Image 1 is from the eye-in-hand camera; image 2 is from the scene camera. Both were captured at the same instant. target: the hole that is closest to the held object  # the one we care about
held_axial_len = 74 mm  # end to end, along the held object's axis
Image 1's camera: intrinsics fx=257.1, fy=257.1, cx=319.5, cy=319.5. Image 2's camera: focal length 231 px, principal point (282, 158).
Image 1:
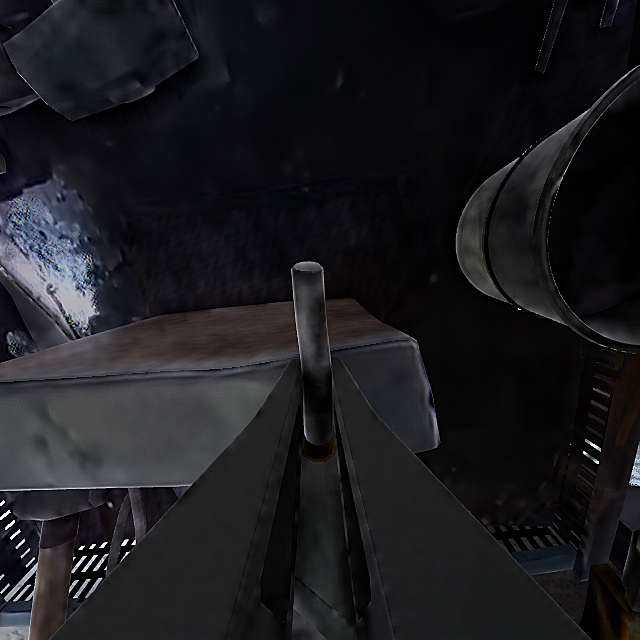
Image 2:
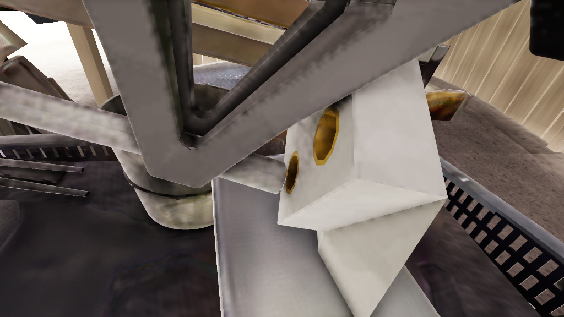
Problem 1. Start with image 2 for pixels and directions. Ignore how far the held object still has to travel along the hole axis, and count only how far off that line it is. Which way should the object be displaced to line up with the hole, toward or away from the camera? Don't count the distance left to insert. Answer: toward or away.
toward

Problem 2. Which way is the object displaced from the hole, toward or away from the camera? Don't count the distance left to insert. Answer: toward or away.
away

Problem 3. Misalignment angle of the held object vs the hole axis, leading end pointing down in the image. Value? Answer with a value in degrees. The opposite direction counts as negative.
5

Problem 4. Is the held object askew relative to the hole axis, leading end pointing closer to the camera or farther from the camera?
farther

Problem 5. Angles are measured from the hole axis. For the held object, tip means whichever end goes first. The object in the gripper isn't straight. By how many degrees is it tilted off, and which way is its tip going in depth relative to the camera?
9°, tip away from the camera
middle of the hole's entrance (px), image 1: (317, 446)
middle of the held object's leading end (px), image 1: (318, 433)
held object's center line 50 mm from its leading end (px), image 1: (313, 338)
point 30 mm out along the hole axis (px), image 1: (321, 386)
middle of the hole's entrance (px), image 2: (291, 172)
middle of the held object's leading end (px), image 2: (280, 178)
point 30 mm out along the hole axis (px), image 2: (199, 153)
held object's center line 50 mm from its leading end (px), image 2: (111, 128)
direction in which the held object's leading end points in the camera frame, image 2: [0.89, 0.29, 0.35]
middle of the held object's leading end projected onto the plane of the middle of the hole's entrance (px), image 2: (288, 179)
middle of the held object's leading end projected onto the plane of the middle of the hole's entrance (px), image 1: (318, 439)
